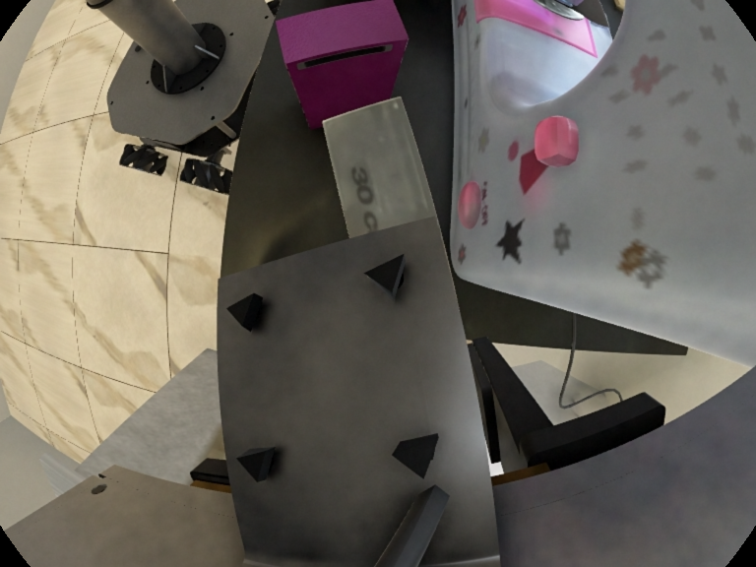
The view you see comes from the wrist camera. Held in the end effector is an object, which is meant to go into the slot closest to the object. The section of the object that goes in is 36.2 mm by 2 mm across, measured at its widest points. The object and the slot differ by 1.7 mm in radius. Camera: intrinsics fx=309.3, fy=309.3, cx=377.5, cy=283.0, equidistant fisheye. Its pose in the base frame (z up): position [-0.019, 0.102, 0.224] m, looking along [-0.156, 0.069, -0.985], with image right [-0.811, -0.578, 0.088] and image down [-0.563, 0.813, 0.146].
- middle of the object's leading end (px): [360, 108]
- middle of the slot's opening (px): [345, 55]
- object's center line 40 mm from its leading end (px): [383, 191]
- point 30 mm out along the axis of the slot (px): [360, 106]
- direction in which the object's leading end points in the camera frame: [-0.24, -0.97, -0.04]
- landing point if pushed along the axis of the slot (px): [343, 51]
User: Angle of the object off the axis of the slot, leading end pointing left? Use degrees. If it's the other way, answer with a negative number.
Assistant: 0
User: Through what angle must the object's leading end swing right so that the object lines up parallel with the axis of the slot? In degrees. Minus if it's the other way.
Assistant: 0
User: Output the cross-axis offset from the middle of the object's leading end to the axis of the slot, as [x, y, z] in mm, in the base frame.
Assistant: [-0.4, -0.5, -3.8]
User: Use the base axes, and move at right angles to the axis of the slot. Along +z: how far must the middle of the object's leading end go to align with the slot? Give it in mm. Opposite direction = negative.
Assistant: -3.8
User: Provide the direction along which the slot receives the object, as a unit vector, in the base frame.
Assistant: [0.77, -0.64, 0.00]
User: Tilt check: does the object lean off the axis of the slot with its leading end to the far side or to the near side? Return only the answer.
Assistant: far side
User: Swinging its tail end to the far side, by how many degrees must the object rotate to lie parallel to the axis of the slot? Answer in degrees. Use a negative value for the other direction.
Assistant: 7
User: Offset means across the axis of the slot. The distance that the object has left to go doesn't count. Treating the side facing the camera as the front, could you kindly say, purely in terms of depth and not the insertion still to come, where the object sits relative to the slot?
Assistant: In front of it
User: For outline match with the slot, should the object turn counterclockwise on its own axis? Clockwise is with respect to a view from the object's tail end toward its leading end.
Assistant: no
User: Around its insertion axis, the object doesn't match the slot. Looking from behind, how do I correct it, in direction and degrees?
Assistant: Clockwise by 14°
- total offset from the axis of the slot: 3.9 mm
